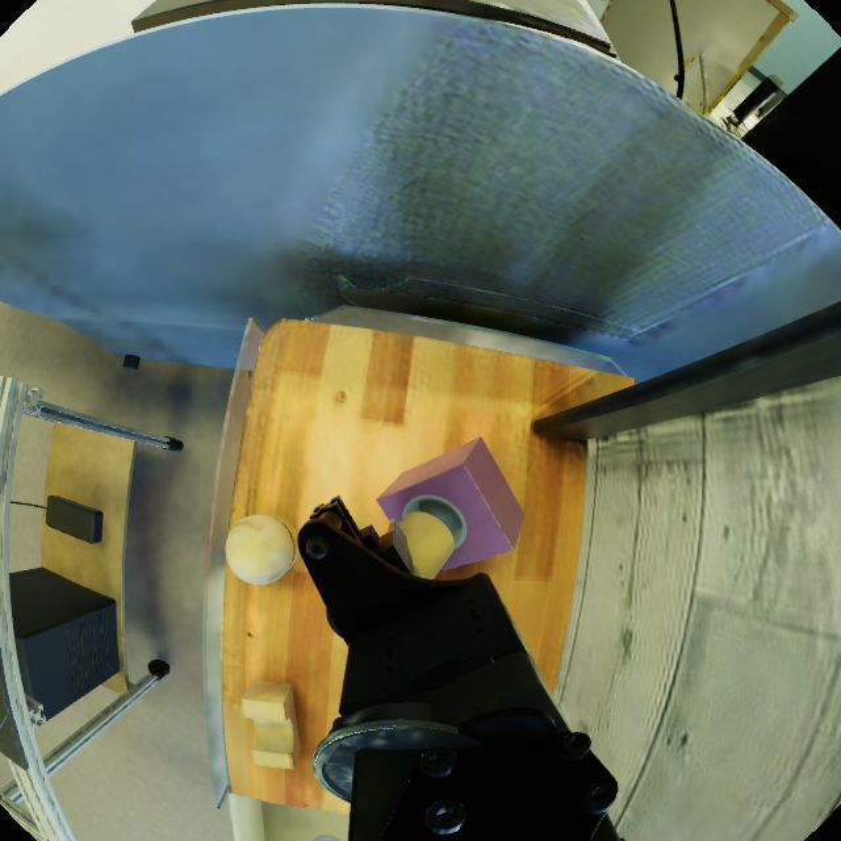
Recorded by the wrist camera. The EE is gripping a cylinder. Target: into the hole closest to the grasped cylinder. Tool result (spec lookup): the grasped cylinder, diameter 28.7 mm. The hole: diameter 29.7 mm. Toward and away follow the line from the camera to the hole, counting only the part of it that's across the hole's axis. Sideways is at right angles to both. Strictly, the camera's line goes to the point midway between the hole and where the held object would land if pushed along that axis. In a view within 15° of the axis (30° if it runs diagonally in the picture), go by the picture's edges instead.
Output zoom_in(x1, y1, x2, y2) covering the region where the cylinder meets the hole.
zoom_in(350, 440, 490, 580)
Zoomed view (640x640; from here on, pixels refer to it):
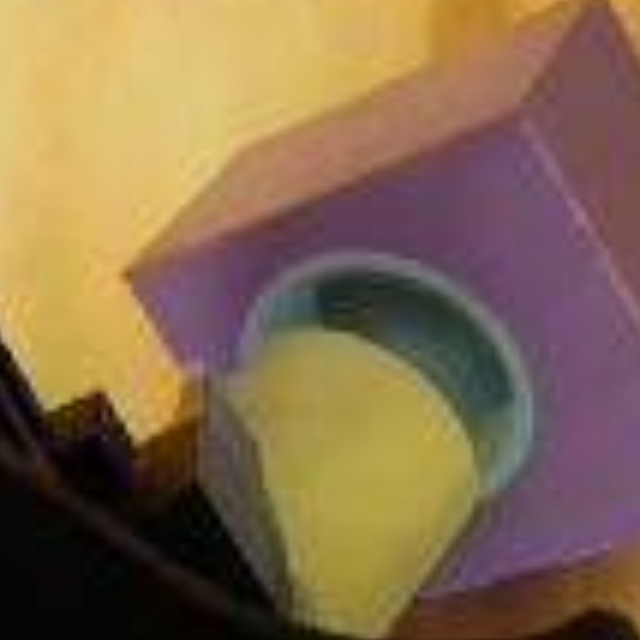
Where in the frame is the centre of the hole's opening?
(383, 388)
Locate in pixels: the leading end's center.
(354, 440)
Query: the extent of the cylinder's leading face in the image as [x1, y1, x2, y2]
[239, 328, 476, 545]
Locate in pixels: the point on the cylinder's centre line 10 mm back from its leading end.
(308, 498)
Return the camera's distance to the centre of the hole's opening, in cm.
19.5 cm
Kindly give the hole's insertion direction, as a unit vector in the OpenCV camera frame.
[0.37, -0.31, 0.88]
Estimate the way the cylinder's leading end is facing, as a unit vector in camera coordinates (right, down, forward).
[0.49, -0.38, 0.78]
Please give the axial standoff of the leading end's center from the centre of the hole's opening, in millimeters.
7.1 mm
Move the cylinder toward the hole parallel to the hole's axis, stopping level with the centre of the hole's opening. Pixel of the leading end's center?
(377, 404)
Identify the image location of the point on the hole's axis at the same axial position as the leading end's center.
(360, 424)
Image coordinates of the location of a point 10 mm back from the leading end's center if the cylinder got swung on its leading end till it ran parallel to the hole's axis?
(319, 494)
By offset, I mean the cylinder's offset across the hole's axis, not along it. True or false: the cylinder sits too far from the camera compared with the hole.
True
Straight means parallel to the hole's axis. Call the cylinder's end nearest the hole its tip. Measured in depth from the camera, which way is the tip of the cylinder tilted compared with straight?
Toward the camera
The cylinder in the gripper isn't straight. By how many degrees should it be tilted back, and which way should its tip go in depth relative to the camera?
8°, tip away from the camera
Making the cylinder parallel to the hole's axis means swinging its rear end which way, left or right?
right
